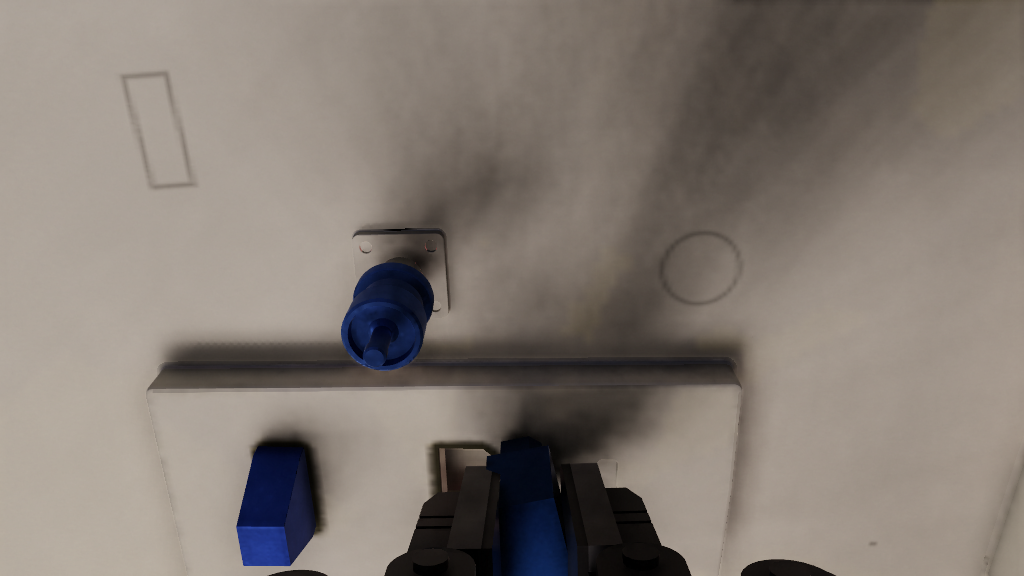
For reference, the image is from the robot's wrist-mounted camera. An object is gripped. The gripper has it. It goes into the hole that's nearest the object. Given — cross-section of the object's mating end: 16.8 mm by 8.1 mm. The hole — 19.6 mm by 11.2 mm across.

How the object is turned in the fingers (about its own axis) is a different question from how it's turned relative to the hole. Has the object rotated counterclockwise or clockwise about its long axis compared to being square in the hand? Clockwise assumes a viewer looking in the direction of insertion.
counterclockwise

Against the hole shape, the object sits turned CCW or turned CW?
CCW

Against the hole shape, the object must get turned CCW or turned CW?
CW

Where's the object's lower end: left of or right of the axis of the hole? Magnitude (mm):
12 mm right

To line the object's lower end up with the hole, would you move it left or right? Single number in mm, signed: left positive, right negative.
+12

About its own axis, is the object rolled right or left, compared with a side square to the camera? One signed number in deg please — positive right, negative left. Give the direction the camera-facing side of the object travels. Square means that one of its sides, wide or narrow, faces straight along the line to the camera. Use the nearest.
-10

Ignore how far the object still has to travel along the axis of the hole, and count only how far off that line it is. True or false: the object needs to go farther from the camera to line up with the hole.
True

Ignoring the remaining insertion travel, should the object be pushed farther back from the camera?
Yes.

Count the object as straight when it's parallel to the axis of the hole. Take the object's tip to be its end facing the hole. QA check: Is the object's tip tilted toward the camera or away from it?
The tip is tilted 5° away from the camera.

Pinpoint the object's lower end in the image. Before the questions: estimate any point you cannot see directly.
(528, 473)

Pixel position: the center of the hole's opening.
(468, 488)

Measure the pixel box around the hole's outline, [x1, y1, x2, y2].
[439, 449, 496, 525]

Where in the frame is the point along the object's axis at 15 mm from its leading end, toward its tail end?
(530, 517)

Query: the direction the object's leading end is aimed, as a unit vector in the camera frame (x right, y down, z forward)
[0.00, -0.33, 0.94]

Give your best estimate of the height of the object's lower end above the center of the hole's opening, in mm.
2

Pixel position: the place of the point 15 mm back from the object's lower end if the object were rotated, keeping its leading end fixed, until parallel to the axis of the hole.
(529, 524)

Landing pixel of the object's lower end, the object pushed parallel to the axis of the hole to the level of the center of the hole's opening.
(528, 468)
